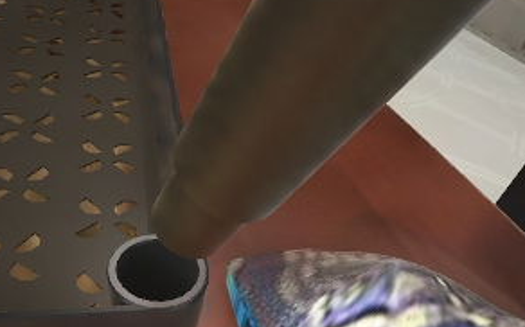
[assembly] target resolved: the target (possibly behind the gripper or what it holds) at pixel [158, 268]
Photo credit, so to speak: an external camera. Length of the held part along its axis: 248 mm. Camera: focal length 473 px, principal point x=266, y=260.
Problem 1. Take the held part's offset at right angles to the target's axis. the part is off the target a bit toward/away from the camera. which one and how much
away, 2.5 mm
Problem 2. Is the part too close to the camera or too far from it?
Too far
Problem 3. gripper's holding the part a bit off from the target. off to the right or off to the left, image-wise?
to the right
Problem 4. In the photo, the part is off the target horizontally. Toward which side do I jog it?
The left side
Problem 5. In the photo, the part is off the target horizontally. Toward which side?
The right side
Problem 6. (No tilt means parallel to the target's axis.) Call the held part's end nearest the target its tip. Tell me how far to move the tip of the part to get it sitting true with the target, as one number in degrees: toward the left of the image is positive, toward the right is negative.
-15°
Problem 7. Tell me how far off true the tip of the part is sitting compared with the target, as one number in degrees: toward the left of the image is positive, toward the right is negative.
15°
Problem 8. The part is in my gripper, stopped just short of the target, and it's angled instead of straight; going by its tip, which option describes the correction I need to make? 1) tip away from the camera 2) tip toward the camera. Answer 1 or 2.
2
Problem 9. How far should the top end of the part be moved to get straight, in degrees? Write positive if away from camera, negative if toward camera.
+17°
